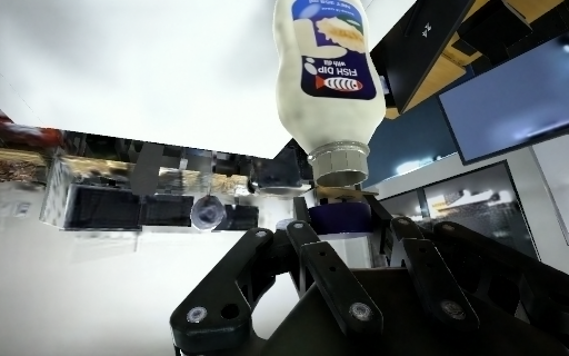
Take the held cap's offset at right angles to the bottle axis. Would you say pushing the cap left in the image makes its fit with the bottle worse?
Yes
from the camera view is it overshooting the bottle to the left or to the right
to the left
